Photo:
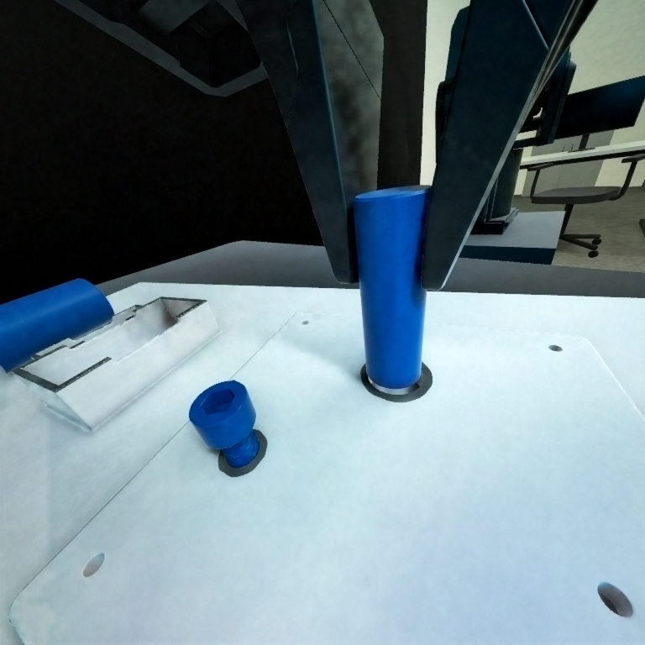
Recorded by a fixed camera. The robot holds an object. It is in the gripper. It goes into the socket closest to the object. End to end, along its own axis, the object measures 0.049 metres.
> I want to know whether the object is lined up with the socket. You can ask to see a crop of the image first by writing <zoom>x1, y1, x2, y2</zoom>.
<zoom>260, 160, 590, 490</zoom>
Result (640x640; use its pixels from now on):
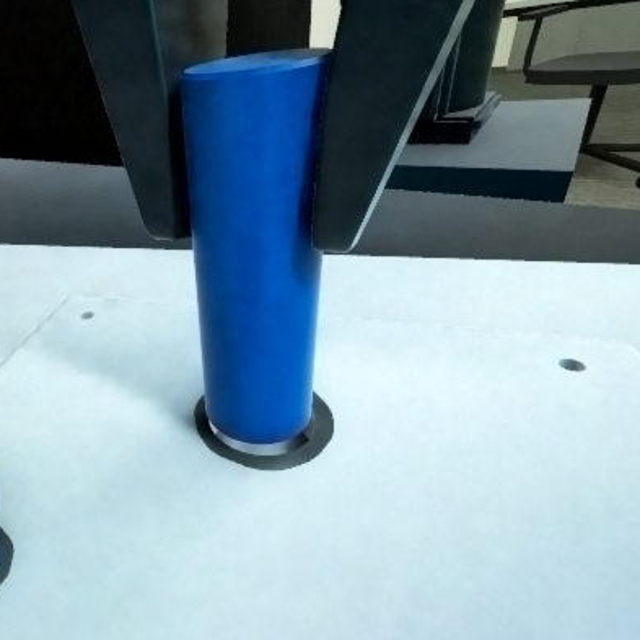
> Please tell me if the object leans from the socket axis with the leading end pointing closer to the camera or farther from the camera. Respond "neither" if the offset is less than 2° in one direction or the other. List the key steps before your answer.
If it were straight, the object would be seen about 47° from end-on
It's seen about 47° from end-on
Its back end leans 47 - 47 = 0°
Final answer: neither
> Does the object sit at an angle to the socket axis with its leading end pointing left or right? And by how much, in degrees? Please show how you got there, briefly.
Leading end at (256, 408)
30 mm back along its center line: (255, 231)
If it were straight, that would be at (254, 231)
The difference has a component of 1.1 px right
At about 8.21 px/mm, that's 1.1 / 8.21 = 0.1 mm
Its back end leans asin(0.1 / 30) = 0° that way
Final answer: 0°
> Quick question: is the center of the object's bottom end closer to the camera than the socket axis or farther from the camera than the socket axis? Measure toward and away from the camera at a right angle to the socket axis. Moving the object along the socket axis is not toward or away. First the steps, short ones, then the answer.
Leading end at (256, 408), socket at (260, 415)
Gap along the axis ≈ 3.0 mm
Pushed straight in, it lands at (256, 422)
Its miss has a component of 7.2 px closer to the camera
Scale that way ≈ 4.34 px/mm
Offset = 7.2 / 4.34 = 1.7 mm
Final answer: closer
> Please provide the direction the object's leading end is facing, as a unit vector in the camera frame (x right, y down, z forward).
[0.15, 0.84, 0.51]
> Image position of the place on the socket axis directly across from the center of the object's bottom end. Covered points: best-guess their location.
(260, 401)
